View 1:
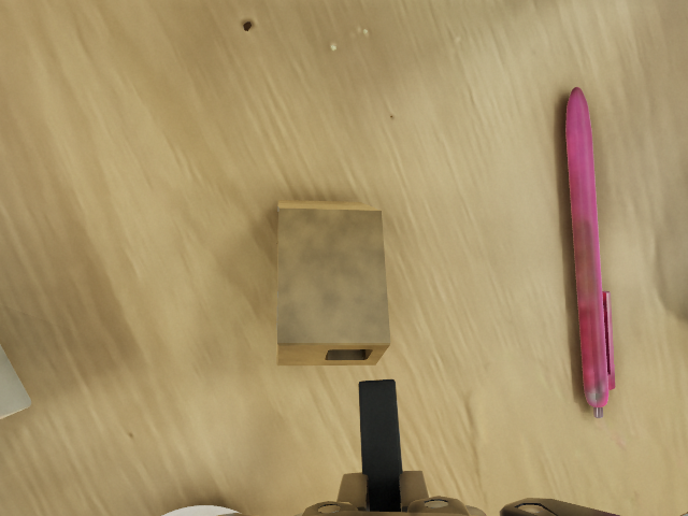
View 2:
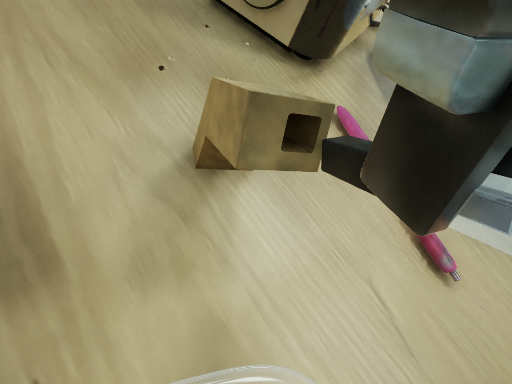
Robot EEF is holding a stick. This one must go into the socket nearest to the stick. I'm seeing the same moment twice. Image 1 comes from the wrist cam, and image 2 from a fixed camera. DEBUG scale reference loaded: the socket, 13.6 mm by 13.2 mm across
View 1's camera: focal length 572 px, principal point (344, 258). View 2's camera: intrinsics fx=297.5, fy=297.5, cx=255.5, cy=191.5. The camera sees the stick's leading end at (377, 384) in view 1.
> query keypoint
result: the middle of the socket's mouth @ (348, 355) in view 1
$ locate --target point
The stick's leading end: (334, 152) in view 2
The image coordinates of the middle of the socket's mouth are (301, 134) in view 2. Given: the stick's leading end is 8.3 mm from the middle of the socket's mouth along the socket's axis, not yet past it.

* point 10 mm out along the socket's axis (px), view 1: (349, 387)
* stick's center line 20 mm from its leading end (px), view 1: (381, 451)
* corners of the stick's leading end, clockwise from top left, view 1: (357, 380), (395, 377), (396, 388), (360, 390)
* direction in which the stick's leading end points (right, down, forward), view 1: [-0.03, -0.87, 0.49]
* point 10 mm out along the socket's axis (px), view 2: (317, 142)
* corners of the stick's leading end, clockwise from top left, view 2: (320, 138), (349, 134), (347, 165), (319, 171)
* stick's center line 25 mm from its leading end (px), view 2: (391, 172)
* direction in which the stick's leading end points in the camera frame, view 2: [-0.37, -0.33, 0.87]
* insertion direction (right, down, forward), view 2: [-0.37, -0.41, 0.83]
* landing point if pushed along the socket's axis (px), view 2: (320, 145)
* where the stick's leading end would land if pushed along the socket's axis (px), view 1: (375, 357)

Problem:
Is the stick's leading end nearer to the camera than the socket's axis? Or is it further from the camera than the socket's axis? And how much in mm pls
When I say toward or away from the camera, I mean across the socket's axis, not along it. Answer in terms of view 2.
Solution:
further, 9.8 mm

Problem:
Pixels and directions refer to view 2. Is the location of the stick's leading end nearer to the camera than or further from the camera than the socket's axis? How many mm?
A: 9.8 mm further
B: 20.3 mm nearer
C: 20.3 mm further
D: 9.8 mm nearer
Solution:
A

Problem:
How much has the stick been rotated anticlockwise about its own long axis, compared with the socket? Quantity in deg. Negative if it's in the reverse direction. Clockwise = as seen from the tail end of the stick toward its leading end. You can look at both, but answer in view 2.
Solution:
12

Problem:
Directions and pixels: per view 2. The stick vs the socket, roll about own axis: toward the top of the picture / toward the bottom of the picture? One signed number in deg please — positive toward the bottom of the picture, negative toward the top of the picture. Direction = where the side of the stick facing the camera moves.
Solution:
12

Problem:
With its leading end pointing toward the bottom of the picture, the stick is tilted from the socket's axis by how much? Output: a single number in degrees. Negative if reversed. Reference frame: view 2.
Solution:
5

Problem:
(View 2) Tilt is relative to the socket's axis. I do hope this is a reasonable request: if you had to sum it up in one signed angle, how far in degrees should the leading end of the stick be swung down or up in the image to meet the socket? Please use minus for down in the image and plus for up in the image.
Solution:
+5°

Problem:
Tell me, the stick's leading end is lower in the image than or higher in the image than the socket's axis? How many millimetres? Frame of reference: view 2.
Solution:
lower, 0.5 mm

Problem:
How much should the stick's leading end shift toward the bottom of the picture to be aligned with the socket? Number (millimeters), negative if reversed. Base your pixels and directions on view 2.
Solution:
-0.5

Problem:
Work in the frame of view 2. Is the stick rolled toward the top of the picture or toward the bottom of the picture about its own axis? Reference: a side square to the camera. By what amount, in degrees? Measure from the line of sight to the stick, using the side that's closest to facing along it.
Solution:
down, 24°

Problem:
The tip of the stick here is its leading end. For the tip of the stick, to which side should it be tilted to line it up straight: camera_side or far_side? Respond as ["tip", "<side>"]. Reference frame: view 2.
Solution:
["tip", "camera_side"]
